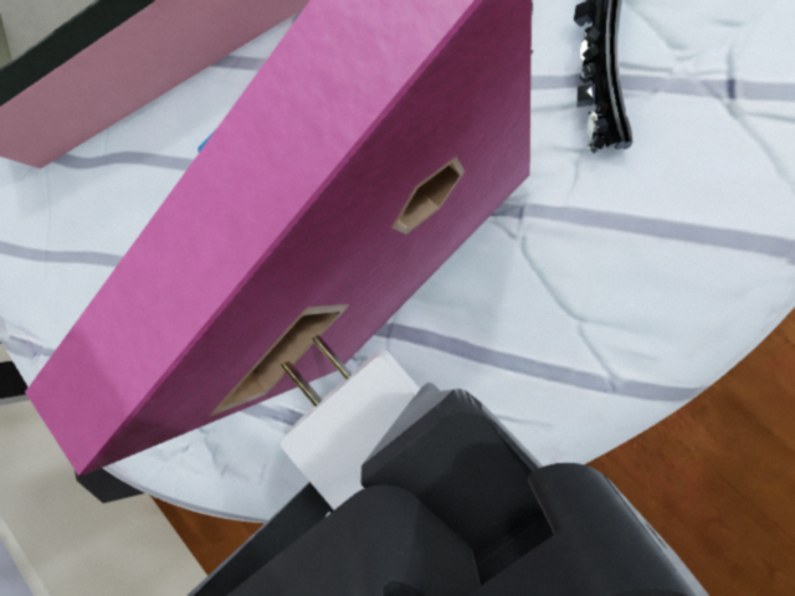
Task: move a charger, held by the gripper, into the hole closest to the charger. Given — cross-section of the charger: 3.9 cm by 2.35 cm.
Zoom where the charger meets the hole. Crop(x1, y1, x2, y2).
crop(160, 220, 410, 470)
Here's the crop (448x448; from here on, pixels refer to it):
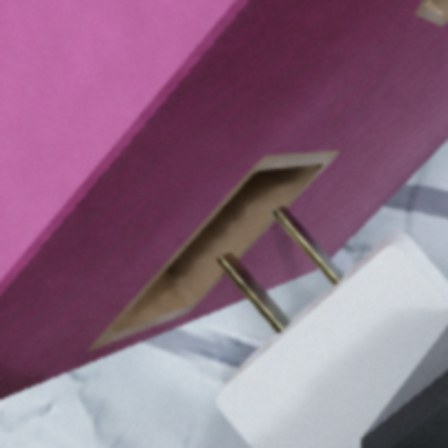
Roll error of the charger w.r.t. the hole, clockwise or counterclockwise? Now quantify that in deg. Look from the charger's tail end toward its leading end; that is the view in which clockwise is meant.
clockwise, 15°
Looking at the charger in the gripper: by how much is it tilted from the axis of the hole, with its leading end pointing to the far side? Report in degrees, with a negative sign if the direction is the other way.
-10
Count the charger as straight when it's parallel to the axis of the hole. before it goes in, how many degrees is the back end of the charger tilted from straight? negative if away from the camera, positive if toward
-10°
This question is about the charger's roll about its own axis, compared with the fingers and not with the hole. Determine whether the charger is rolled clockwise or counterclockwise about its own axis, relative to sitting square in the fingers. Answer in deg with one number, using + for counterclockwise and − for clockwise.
-10
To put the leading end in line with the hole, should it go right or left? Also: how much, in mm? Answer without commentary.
left, 5.2 mm
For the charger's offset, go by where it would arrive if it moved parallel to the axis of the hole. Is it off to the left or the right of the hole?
right
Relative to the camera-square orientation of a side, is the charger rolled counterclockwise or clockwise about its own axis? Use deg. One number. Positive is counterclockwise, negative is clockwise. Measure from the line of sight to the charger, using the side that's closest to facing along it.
14
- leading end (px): [250, 232]
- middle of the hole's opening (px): [221, 245]
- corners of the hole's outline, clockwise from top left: [256, 170], [325, 163], [193, 303], [104, 337]
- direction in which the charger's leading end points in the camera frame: [-0.66, -0.75, 0.03]
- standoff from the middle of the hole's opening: 1.5 mm
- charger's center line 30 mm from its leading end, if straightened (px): [362, 364]
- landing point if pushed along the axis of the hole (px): [244, 225]
